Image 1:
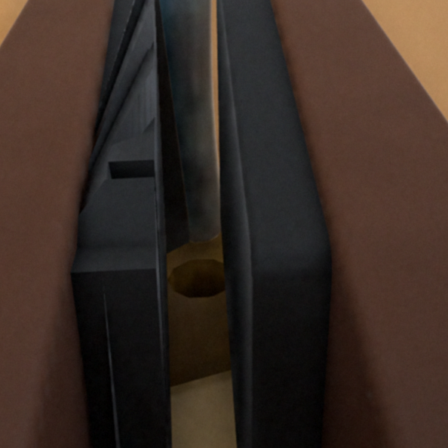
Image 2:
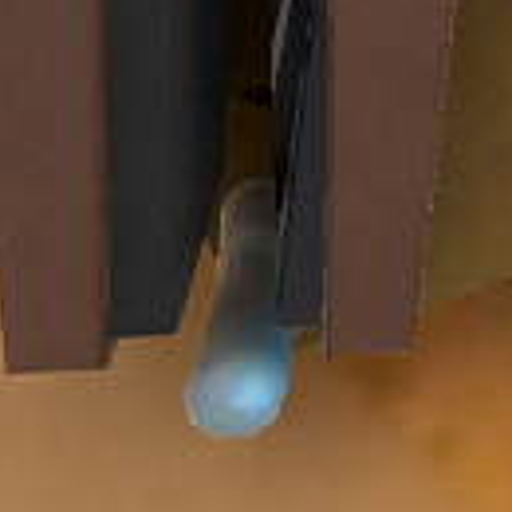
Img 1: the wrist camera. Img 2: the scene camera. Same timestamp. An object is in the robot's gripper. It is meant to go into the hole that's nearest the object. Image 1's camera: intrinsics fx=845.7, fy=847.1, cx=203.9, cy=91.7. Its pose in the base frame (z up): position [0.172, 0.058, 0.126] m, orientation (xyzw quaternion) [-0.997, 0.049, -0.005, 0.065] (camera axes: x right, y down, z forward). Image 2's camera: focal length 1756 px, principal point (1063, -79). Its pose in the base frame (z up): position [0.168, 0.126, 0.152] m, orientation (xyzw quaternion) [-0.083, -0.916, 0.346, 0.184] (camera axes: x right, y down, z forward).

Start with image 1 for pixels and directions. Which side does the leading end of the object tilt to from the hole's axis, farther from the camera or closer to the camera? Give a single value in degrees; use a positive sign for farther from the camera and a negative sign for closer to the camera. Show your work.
If it were straight, the object would be seen about 55° from end-on
It's seen about 50° from end-on
Its back end leans 55 - 50 = 5° closer to the camera, so its leading end points farther from the camera
=> 5

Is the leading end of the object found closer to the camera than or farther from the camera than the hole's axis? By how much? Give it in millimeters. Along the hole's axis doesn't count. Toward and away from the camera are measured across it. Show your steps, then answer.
Image 1: leading end at (200, 234), hole at (201, 277)
Image 2: leading end at (262, 205), hole at (265, 126)
Let g be the gap along the axis, d the offset away from image 1's camera, and s the offset to the right in image 1
s ≈ 0.1 mm
In image 1 it looks 4.0 mm out along the axis: 0.79 g + 0.62 d = 4.0
In image 2 it looks 5.1 mm out along the axis: 0.37 g + 0.92 d + 0.15 s = 5.1
Solving: g = 1.1 mm, d = 5.1 mm
=> farther, 5.1 mm

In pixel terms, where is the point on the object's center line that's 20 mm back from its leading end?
(188, 48)

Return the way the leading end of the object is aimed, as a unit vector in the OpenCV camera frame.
[0.05, 0.86, 0.50]

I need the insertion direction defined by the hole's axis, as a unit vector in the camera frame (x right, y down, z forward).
[0.03, 0.90, 0.43]

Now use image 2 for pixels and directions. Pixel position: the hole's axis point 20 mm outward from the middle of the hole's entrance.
(239, 259)

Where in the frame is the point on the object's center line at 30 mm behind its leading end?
(232, 405)

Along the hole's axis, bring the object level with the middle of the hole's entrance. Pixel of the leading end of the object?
(263, 198)

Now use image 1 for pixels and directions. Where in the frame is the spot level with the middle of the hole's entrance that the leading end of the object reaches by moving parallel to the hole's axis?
(201, 244)

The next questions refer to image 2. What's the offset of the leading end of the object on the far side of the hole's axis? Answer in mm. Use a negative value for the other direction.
5.1

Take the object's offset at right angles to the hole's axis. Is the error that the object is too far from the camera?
Yes
